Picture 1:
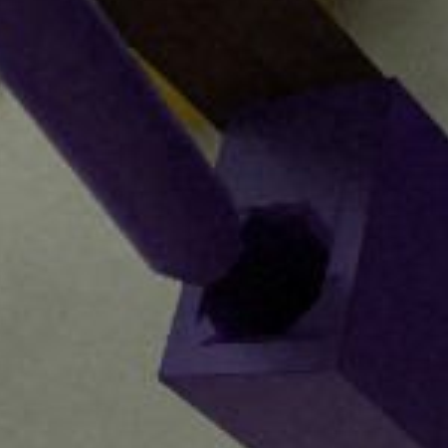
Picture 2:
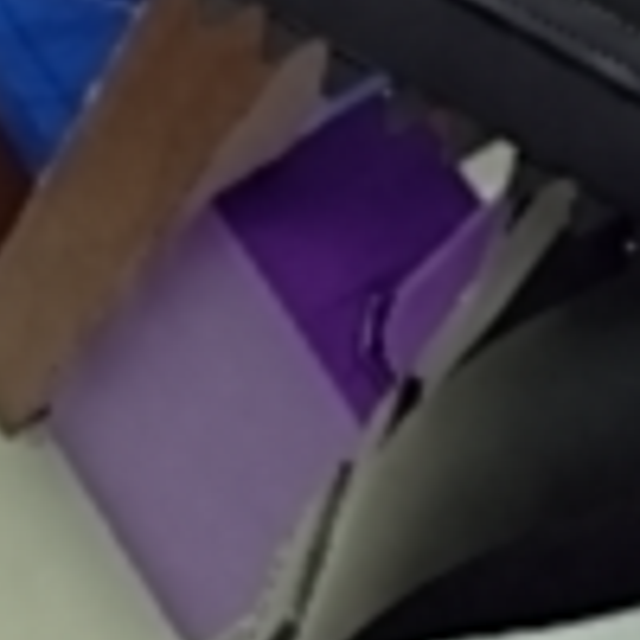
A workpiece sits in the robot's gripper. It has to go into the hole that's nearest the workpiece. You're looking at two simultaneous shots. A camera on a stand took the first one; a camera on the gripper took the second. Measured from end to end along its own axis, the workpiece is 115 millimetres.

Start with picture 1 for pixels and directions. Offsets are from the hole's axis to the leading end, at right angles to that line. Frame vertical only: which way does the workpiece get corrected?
Toward the top

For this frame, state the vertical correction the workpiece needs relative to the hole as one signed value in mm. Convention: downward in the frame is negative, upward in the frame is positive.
+2 mm

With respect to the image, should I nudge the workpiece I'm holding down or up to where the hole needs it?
up

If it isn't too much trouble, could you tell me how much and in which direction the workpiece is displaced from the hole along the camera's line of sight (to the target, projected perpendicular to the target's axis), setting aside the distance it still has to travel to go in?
2 mm away from the camera

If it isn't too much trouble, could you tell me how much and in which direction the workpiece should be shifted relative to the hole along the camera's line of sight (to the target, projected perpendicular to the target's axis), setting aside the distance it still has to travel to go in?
2 mm toward the camera

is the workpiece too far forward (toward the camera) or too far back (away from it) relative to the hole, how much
too far back, 2 mm

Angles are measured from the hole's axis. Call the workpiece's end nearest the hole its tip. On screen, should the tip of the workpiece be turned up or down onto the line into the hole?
up

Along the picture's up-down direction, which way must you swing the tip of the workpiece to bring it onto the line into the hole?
Upward

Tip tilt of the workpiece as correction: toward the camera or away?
As correction, the tip should be tilted 6° toward the camera.
